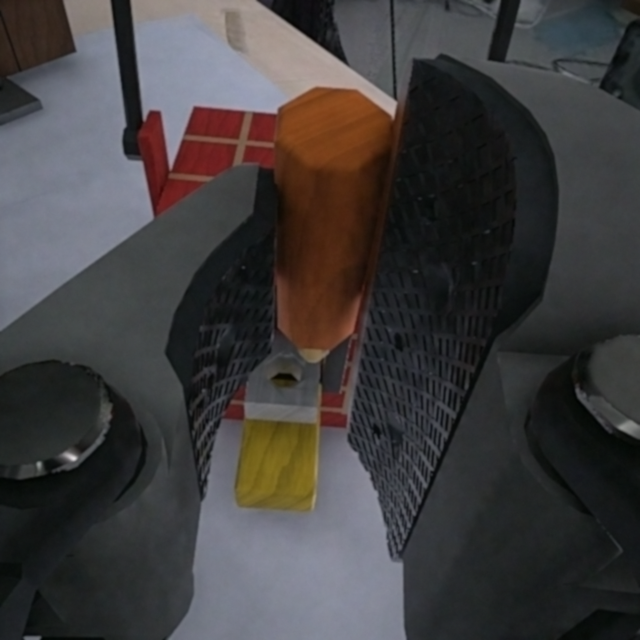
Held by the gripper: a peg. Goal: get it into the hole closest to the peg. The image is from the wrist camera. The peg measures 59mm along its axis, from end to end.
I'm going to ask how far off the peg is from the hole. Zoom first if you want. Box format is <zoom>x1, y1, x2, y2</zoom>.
<zoom>160, 210, 420, 470</zoom>
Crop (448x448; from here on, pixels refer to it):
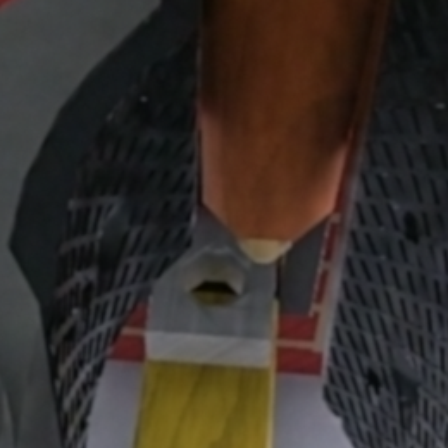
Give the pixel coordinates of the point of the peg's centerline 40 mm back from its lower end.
(283, 36)
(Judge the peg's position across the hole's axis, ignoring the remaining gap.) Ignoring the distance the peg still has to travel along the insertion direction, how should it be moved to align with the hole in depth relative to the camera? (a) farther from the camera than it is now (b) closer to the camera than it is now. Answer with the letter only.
a
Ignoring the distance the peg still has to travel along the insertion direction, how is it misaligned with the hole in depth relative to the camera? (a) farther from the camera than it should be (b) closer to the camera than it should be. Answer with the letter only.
b
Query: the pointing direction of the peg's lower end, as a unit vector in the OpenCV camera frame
[-0.05, 0.49, 0.87]
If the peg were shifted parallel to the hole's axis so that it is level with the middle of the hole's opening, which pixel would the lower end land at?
(255, 317)
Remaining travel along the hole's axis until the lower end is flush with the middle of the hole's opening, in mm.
14.6 mm
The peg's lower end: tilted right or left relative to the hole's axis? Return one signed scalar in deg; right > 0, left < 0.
0.7
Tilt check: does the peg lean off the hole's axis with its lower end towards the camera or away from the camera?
Away
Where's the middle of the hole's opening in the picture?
(214, 277)
